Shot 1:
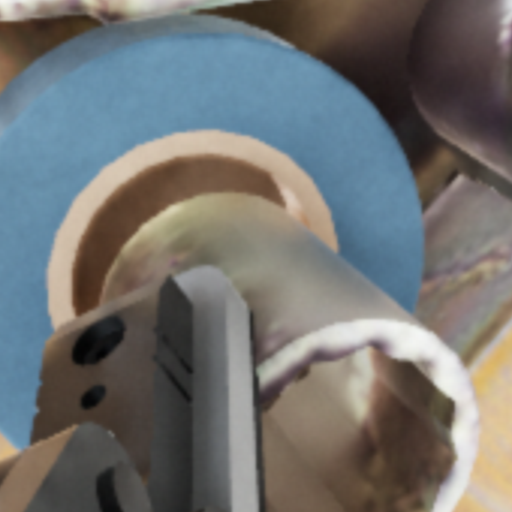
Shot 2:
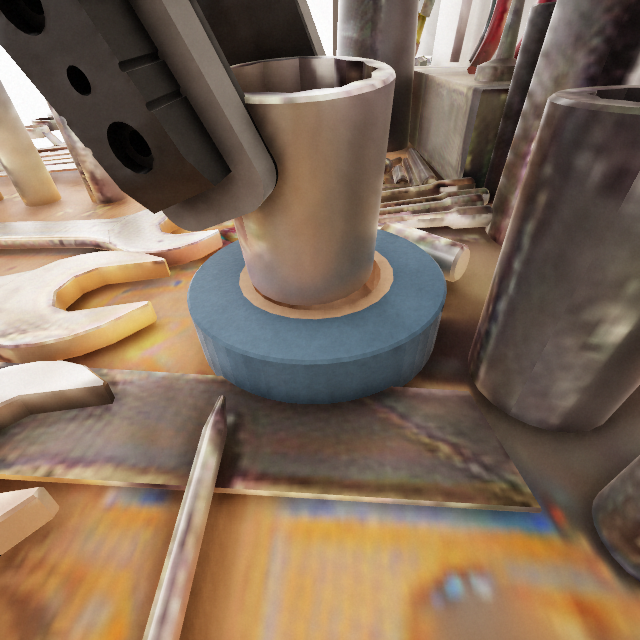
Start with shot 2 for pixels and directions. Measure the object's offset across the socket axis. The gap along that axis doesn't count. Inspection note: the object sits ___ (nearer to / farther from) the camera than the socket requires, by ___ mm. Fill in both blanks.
Nearer to, 2.3 mm

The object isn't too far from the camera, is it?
No, it isn't.

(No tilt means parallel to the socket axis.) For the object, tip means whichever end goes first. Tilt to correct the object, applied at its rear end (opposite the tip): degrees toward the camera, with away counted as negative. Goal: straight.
-7°

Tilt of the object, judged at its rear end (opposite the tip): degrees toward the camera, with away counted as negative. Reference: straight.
7°

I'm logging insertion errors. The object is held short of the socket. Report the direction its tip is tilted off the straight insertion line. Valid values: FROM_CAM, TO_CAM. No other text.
FROM_CAM

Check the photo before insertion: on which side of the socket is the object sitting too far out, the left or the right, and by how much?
The left, 1.3 mm
